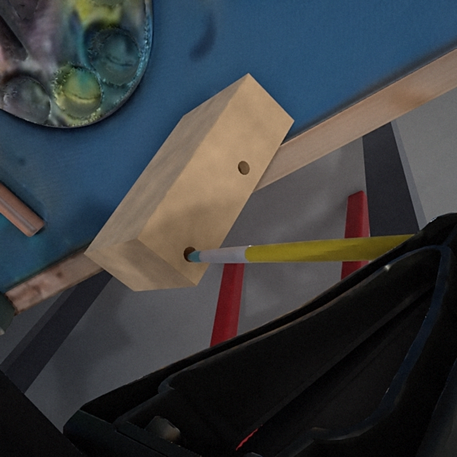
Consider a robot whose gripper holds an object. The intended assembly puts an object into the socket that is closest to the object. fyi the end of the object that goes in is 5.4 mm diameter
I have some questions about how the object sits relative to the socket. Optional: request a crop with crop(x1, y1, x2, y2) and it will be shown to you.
crop(130, 210, 230, 310)
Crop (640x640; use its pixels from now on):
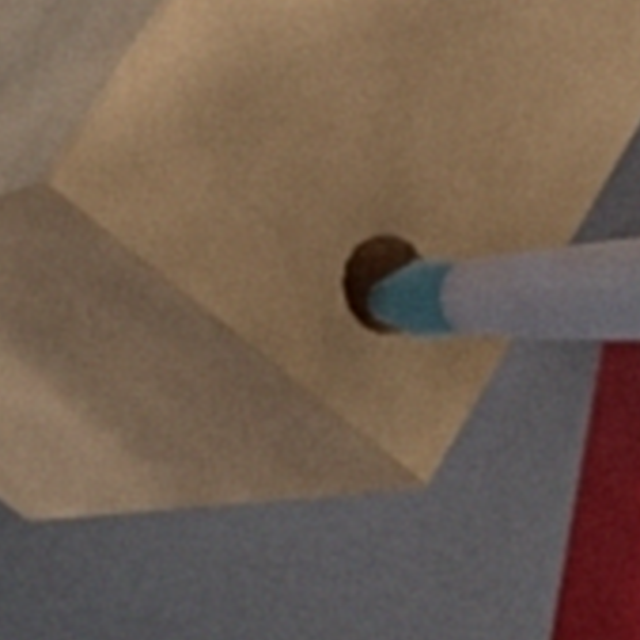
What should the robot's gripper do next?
Swing the object's rear end 3° up in the image and 3° away from the camera, pivoting on its leading end. Move the object 0.9 mm up in the image and 2.3 mm away from the camera. Then slide it straight in.
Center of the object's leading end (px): (380, 301)
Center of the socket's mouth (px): (386, 284)
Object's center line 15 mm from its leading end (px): (498, 295)
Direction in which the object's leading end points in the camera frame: [-0.50, 0.07, 0.86]
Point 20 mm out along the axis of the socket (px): (557, 252)
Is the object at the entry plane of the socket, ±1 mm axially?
No
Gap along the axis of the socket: 3.1 mm
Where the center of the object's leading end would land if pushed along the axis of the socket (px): (356, 305)
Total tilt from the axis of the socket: 4°
